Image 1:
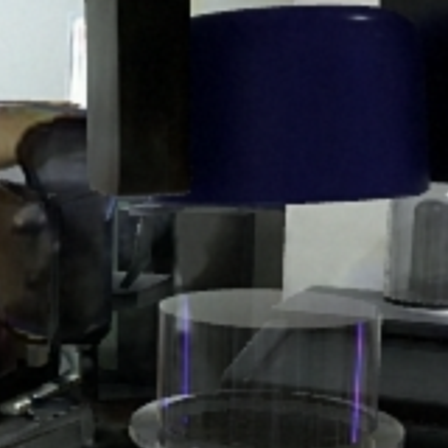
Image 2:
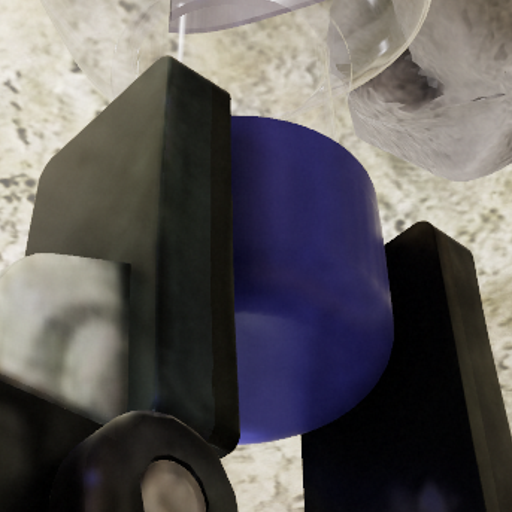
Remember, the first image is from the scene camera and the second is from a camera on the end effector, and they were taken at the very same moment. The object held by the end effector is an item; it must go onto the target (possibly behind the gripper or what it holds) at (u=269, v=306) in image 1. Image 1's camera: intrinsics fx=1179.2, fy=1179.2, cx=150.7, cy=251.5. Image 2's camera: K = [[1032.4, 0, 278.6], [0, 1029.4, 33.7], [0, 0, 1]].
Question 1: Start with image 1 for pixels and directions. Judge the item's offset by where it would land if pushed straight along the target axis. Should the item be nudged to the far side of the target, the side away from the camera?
Yes

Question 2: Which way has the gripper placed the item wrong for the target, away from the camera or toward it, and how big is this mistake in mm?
Toward the camera, 0.9 mm.

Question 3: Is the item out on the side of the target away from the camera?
No

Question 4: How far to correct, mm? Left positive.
1.6 mm

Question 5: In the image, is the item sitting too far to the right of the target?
Yes

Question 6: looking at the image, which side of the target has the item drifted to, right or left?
right

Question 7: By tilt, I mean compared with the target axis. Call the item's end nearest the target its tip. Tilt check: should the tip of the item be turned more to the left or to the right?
left

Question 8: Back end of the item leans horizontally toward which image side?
Left

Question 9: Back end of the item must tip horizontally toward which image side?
Right

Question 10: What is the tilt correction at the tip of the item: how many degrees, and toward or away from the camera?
2° away from the camera

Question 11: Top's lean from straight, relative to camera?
2° away from the camera.
